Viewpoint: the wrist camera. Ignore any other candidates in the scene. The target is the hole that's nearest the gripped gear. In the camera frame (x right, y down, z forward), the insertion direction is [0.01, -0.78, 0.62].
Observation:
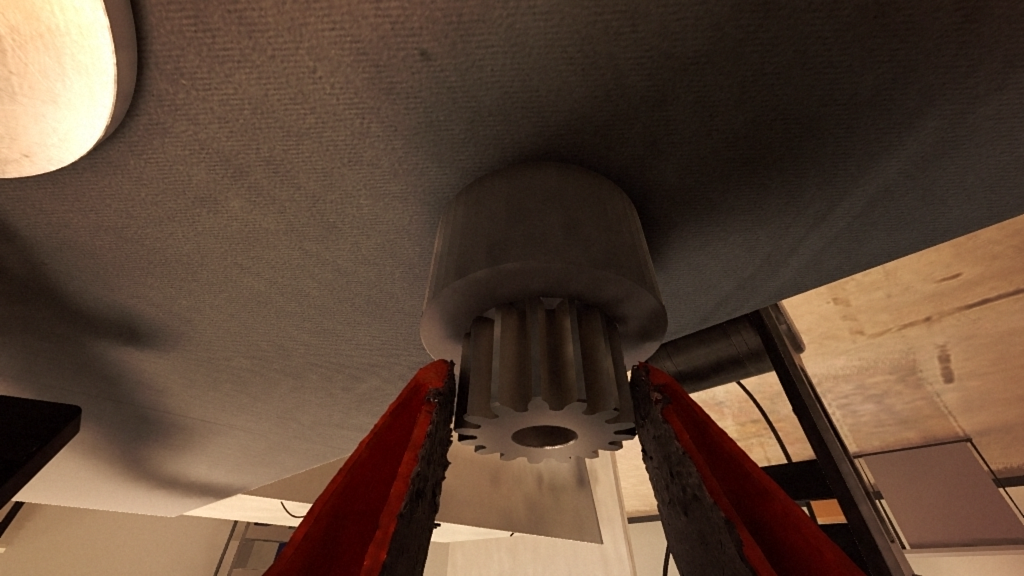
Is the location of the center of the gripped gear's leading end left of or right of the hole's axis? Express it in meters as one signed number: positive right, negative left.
-0.0003

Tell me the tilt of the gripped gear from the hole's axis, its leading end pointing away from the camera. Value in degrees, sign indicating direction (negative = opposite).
2

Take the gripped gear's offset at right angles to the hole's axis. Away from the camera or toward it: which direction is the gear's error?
Toward the camera.

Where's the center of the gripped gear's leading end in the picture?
(540, 343)

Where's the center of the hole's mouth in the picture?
(541, 343)

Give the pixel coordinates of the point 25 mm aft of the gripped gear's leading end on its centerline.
(544, 435)

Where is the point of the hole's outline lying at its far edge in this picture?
(543, 376)

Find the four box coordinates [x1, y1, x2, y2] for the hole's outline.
[465, 297, 618, 376]

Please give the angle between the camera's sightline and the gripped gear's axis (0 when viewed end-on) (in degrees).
58°

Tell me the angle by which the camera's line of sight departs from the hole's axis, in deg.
60°

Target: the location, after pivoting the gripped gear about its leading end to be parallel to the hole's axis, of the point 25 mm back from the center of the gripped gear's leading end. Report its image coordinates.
(544, 436)

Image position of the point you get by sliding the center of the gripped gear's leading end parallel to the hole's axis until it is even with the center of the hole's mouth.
(540, 337)
